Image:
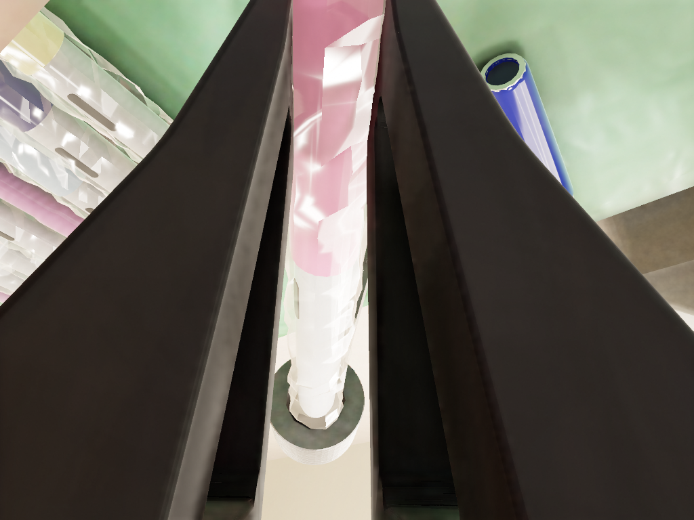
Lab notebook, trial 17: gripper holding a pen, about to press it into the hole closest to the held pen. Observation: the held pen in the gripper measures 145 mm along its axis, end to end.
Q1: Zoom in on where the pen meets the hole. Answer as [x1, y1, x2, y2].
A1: [190, 280, 410, 500]
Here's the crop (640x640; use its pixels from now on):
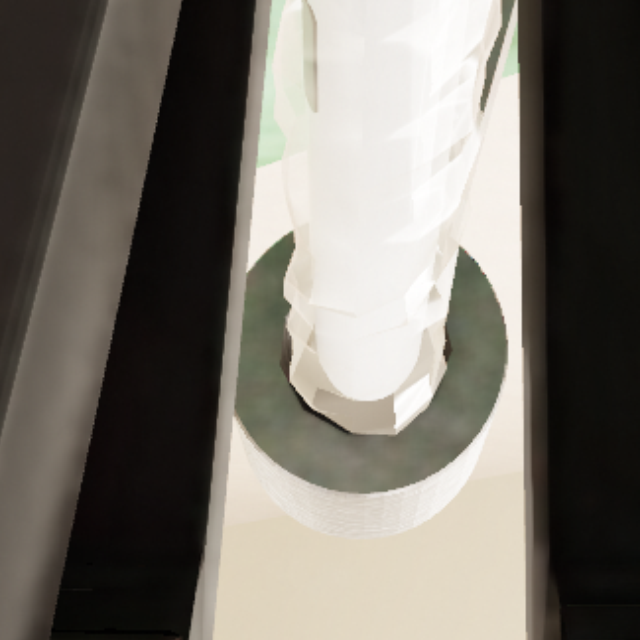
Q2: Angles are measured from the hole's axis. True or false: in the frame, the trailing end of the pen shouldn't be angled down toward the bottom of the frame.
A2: False
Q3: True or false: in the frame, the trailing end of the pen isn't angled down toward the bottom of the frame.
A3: True
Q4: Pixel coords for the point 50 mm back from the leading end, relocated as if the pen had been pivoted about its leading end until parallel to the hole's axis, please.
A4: (372, 210)
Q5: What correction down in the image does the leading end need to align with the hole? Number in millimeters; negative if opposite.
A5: -2.8
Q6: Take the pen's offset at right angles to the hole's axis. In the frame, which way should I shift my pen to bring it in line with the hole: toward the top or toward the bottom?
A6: top
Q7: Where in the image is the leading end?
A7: (367, 363)
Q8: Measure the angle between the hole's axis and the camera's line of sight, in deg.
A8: 14°
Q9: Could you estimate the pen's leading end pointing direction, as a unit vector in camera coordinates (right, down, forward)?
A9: [-0.07, 0.59, 0.80]
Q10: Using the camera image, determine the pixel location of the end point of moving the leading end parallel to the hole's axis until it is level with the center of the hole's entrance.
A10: (367, 371)
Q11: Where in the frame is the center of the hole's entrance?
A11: (365, 345)
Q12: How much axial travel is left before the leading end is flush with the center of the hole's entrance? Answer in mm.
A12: Can't tell exactly when looking along the axis: probably 0 to 6 mm. A look from the side would help.
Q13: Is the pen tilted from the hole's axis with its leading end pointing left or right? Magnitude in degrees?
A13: 0°
